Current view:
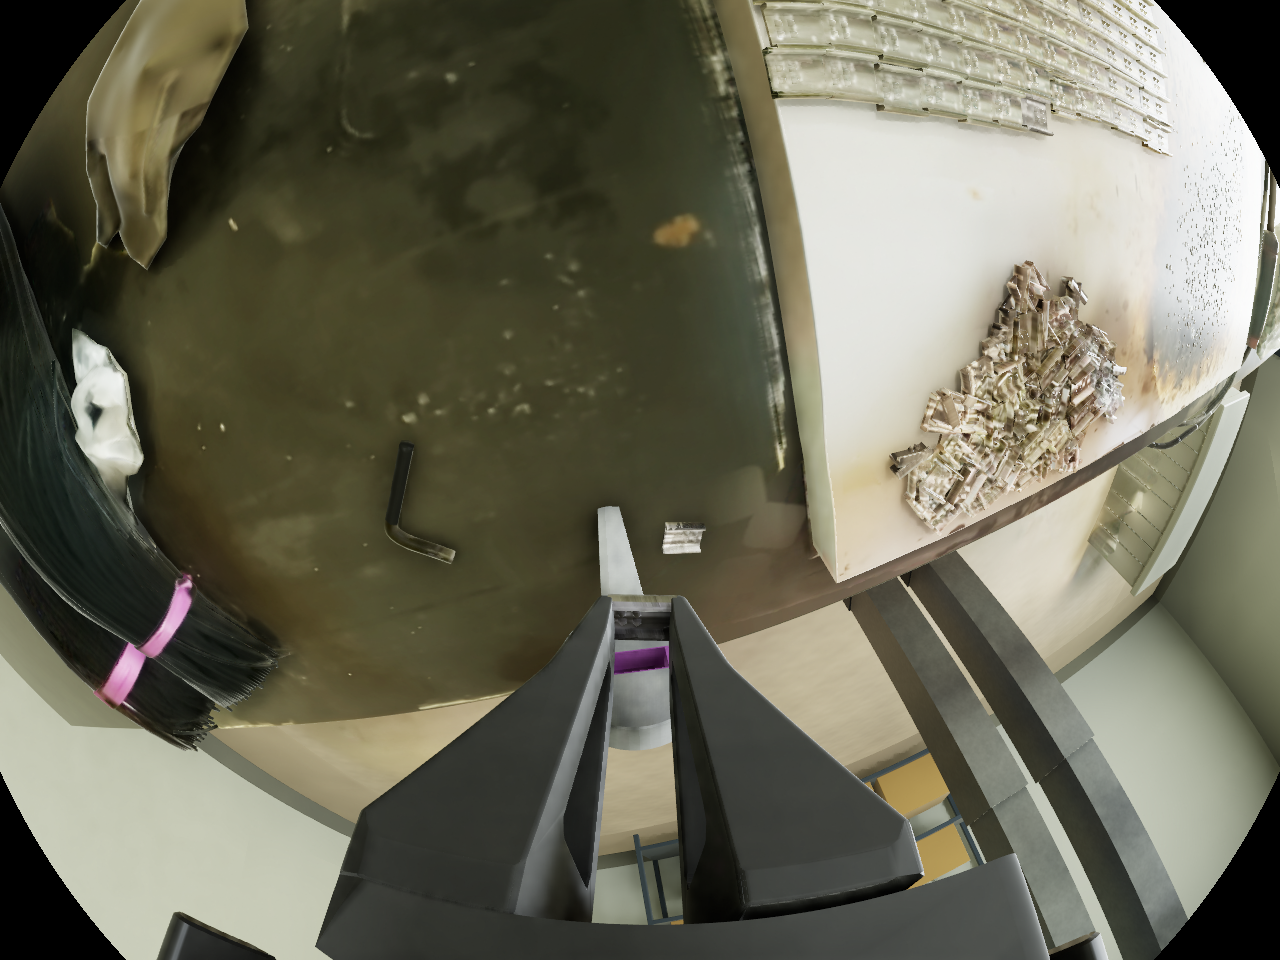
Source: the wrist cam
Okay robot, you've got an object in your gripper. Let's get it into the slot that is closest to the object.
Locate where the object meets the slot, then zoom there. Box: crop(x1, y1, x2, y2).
crop(560, 530, 740, 710)
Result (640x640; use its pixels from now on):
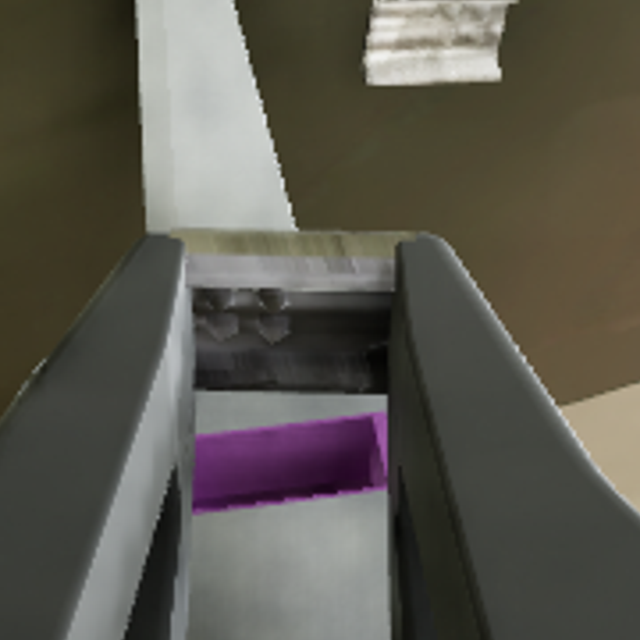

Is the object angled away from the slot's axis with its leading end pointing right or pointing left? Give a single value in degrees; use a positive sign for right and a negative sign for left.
-1

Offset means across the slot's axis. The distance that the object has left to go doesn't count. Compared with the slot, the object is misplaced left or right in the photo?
Right

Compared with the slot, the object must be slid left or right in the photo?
Left

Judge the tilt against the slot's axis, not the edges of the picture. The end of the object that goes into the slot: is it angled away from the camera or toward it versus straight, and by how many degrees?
Away from the camera, 5°

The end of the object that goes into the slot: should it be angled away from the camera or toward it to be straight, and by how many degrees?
Toward the camera, 5°

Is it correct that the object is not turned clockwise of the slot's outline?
No

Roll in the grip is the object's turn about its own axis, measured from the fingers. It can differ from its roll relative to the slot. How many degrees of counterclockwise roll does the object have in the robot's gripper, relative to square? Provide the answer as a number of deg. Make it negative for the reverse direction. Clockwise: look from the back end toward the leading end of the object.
-1

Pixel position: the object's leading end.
[292, 374]

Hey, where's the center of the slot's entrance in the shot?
[260, 466]

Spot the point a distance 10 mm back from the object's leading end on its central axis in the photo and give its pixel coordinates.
[291, 286]

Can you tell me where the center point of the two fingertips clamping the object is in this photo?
[291, 304]

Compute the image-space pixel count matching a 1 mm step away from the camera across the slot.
11.0

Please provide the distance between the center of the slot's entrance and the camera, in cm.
12.7 cm

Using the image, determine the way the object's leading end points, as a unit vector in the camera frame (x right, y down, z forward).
[0.01, 0.79, 0.61]

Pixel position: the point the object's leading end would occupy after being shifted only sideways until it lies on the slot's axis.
[254, 365]

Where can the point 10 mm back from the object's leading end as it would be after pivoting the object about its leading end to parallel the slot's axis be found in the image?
[289, 276]

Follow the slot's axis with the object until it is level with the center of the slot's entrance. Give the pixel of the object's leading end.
[295, 475]

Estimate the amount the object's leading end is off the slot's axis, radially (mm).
2.7 mm
